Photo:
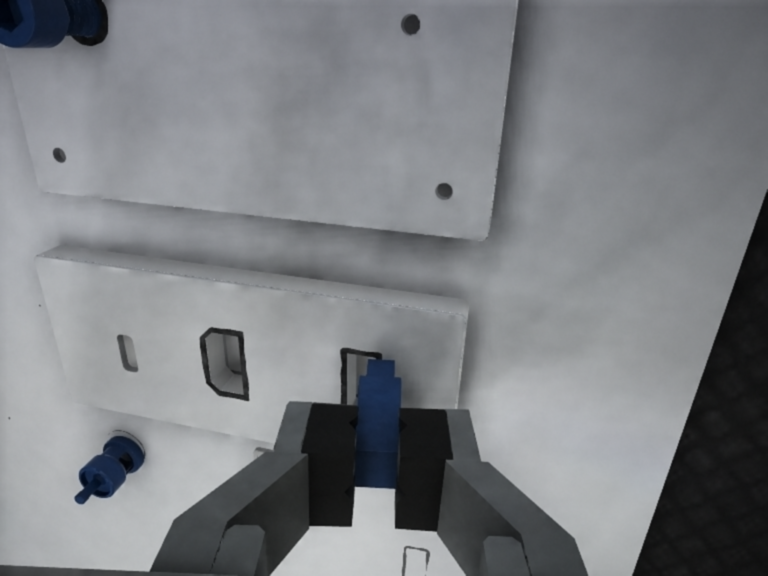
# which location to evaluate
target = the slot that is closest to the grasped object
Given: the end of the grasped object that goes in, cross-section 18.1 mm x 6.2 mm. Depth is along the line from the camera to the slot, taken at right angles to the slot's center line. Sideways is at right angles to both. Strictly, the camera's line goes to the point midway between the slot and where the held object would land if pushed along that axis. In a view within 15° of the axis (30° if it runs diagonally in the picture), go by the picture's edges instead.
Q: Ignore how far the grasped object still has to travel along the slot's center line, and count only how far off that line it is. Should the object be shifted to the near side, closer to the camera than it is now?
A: No
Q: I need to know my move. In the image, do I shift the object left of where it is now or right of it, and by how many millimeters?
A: Left of it, 4.4 mm
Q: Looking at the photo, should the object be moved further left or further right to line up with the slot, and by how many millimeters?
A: Further left, 4.4 mm
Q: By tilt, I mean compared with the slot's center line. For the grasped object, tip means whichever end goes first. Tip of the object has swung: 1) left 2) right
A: 1
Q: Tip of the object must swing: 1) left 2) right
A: 2
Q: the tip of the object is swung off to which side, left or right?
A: left
